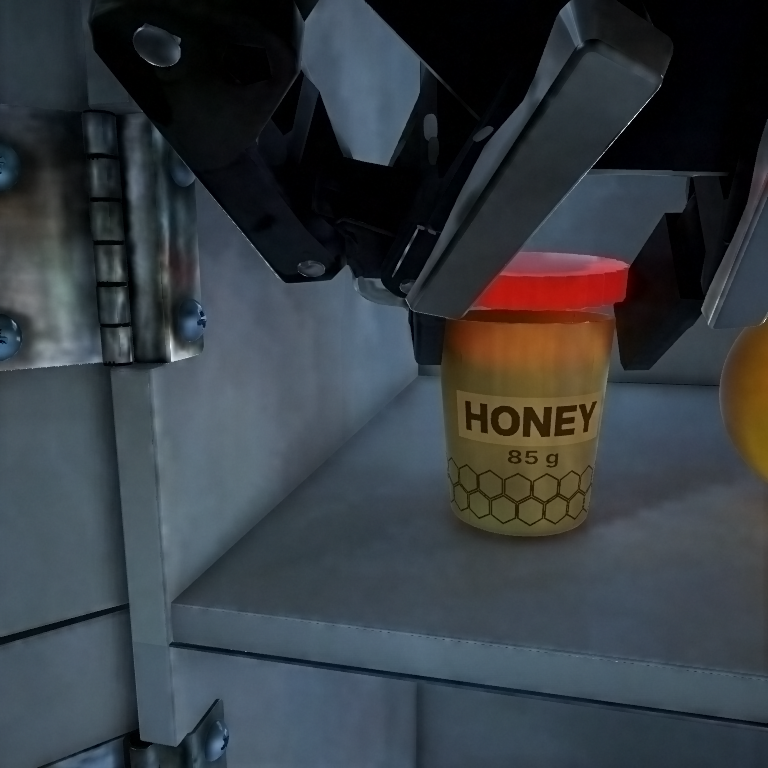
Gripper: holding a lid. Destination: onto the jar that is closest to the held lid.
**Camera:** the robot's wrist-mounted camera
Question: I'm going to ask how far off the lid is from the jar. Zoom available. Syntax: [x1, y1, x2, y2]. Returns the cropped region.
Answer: [370, 120, 670, 420]
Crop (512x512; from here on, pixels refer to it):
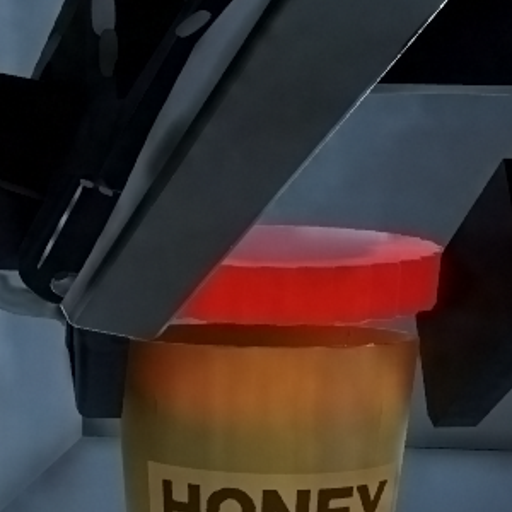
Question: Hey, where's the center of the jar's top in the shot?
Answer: (262, 333)
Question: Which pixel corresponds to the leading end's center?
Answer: (265, 294)
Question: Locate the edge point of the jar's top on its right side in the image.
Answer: (420, 335)
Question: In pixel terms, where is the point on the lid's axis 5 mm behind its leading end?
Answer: (267, 261)
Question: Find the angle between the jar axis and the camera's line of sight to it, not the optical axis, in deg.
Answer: 85.2°
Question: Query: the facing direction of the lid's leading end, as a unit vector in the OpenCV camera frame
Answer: [0.01, 0.95, 0.30]
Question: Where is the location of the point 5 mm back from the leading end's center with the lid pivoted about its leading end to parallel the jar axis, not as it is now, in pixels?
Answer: (267, 260)
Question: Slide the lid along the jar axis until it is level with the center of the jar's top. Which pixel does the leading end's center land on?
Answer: (264, 331)
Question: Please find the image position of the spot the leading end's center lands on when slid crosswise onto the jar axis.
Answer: (263, 295)
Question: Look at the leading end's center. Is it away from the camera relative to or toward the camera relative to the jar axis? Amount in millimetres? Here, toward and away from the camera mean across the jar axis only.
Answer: Can't tell exactly from this view: probably between 1 mm away and 14 mm away. A closer look or another angle would help.
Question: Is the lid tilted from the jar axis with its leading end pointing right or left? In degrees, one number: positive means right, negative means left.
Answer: -1.1
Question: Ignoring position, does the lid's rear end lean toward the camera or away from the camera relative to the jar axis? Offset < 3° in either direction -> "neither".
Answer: Toward
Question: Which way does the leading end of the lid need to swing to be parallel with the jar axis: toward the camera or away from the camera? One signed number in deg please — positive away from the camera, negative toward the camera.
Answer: -6.8
